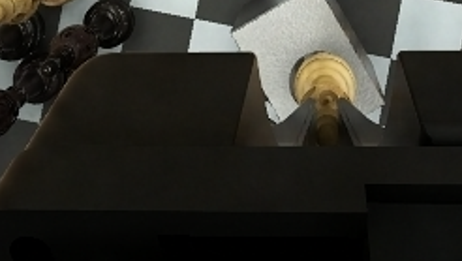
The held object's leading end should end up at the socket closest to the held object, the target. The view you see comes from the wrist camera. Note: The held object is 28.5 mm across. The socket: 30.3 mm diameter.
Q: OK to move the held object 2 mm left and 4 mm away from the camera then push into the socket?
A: No. Tilt the held object's tail end 13.3° away from the camera, pivoting on its leading end. Then make that move, and guide it straight in.
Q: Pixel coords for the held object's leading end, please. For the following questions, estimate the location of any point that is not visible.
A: (324, 86)
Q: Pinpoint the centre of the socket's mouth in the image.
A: (319, 82)
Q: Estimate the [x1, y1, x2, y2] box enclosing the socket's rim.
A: [288, 51, 350, 114]
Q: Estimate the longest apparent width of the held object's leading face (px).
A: 68 px
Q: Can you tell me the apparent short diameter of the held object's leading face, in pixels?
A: 61 px
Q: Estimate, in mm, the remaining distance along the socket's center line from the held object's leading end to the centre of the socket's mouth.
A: 12 mm
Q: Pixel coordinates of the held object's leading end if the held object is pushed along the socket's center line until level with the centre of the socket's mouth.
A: (323, 74)
